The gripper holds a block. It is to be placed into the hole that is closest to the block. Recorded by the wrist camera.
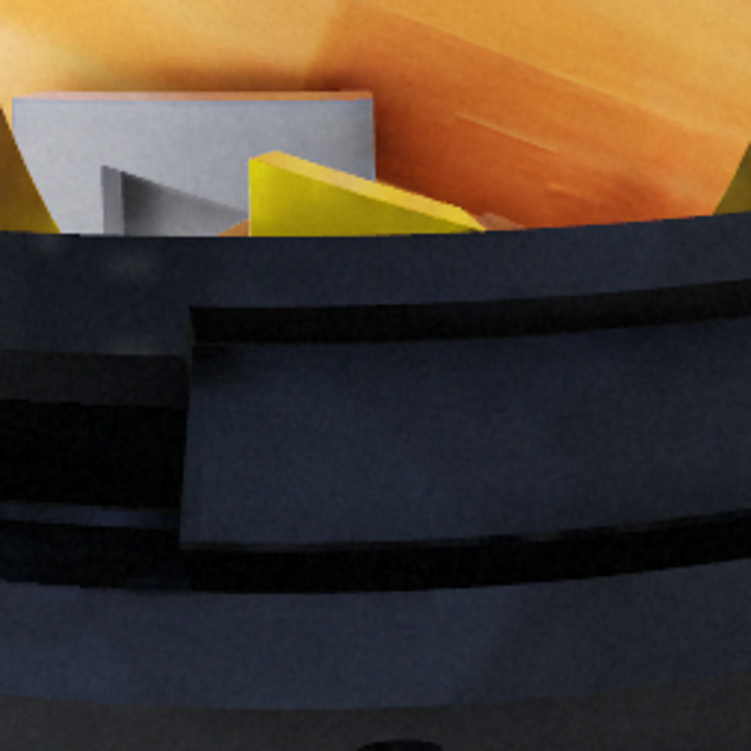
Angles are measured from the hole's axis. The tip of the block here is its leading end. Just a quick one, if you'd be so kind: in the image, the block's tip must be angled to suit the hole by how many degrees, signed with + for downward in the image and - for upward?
-5°

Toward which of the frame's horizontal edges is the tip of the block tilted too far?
Toward the bottom edge

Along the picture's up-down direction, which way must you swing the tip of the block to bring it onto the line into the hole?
Upward

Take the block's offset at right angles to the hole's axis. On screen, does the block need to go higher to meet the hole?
No

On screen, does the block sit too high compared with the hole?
Yes

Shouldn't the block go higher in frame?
No

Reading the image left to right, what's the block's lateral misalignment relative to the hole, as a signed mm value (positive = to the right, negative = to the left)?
+28 mm

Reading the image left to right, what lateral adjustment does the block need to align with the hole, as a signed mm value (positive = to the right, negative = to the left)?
-28 mm

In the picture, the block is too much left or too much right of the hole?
Too much right
